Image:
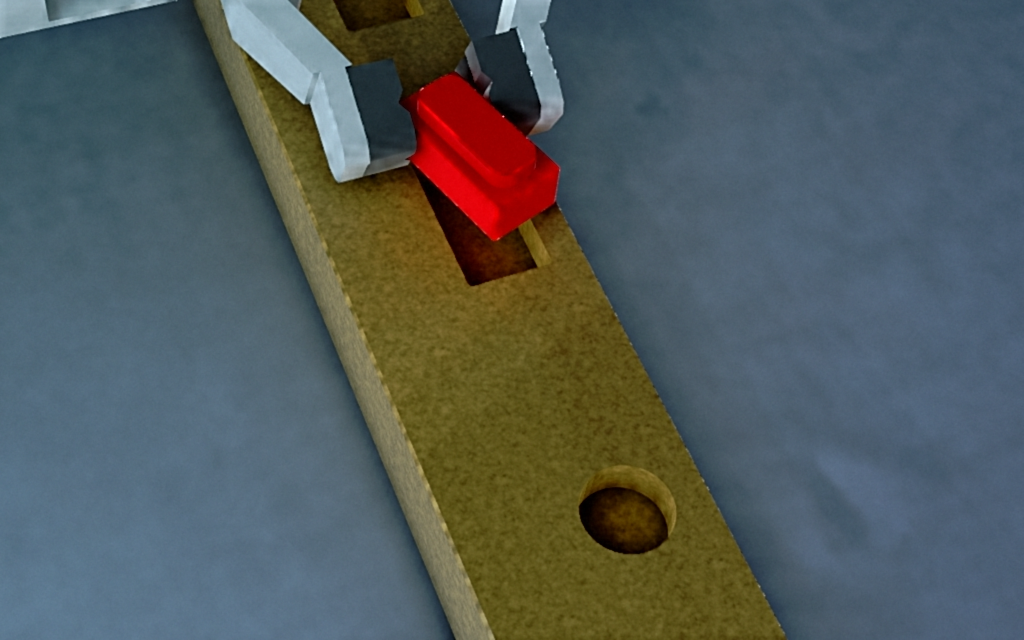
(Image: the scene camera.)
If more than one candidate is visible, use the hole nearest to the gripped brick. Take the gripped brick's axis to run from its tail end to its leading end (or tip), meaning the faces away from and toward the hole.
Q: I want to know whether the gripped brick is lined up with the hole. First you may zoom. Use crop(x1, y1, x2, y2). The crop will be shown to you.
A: crop(300, 60, 610, 370)
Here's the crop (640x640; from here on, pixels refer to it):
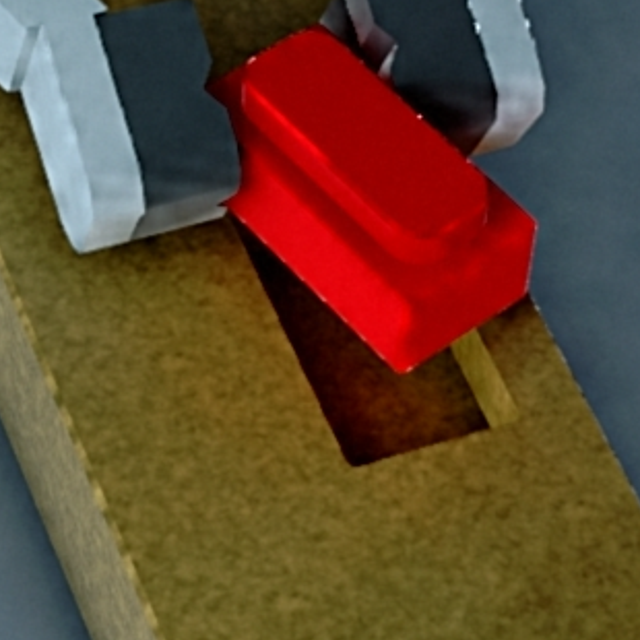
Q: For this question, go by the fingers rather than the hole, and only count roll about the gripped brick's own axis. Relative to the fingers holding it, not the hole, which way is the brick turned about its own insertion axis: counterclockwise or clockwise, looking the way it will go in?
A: Counterclockwise
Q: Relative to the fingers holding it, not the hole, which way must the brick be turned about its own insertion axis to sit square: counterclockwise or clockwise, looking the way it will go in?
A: Clockwise
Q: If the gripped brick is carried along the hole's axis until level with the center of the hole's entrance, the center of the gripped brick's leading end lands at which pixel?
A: [350, 282]
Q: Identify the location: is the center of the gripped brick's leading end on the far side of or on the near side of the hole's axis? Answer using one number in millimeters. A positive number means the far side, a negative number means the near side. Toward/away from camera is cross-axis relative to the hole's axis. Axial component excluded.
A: 3
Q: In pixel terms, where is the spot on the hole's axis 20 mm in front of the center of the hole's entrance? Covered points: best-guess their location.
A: [386, 177]
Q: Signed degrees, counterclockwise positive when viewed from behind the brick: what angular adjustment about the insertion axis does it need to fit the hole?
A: -18.5
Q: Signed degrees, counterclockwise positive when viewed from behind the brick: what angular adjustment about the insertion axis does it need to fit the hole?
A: -18.5
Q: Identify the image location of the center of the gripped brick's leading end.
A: [356, 229]
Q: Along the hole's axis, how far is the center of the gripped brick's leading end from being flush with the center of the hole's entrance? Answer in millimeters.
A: 8 mm
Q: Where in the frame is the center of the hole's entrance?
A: [371, 311]
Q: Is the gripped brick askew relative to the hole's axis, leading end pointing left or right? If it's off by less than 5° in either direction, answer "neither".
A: neither
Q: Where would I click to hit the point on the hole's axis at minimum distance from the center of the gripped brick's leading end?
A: [377, 257]
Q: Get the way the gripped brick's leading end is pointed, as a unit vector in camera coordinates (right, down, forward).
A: [-0.08, 0.56, 0.82]
